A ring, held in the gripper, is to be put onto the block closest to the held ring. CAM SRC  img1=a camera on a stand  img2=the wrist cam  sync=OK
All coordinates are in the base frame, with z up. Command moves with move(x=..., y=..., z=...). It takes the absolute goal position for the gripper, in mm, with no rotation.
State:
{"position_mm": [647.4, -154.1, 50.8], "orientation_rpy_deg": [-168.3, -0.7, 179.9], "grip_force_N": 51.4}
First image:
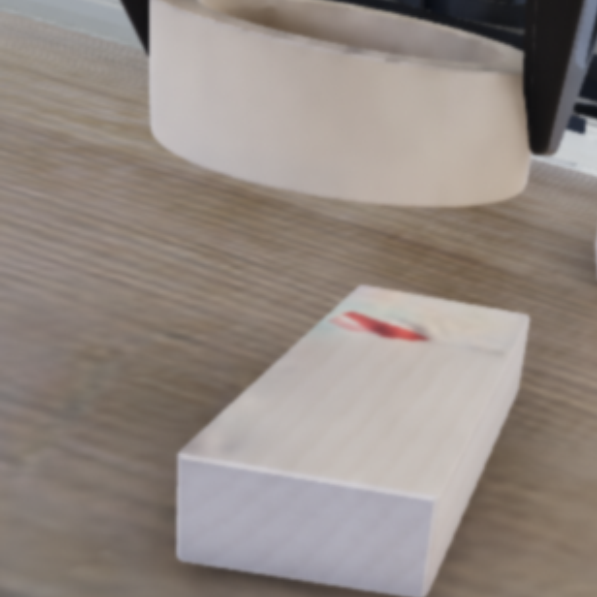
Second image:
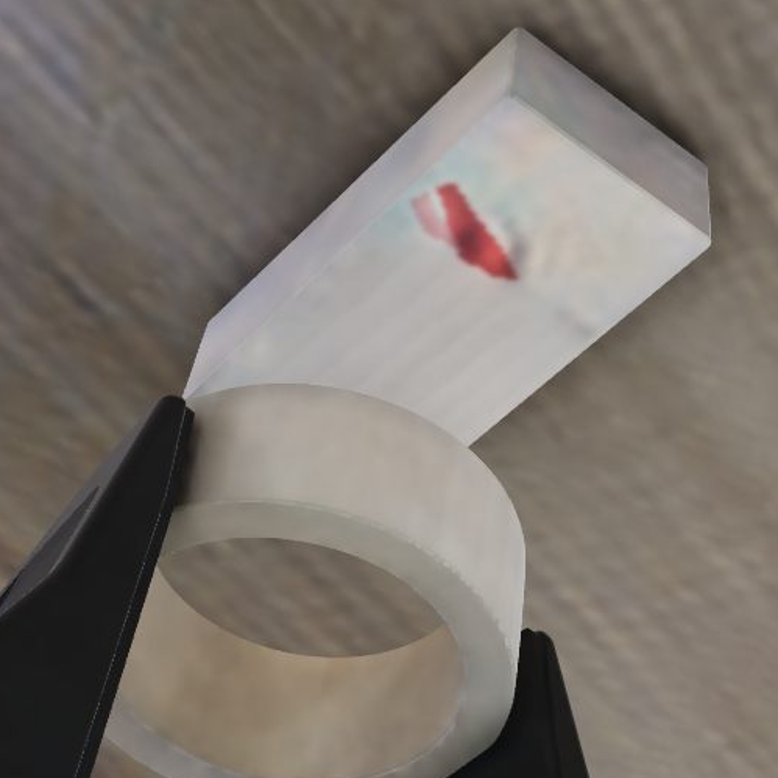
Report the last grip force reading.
51.4 N

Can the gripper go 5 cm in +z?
move(x=647.4, y=-154.1, z=100.8)
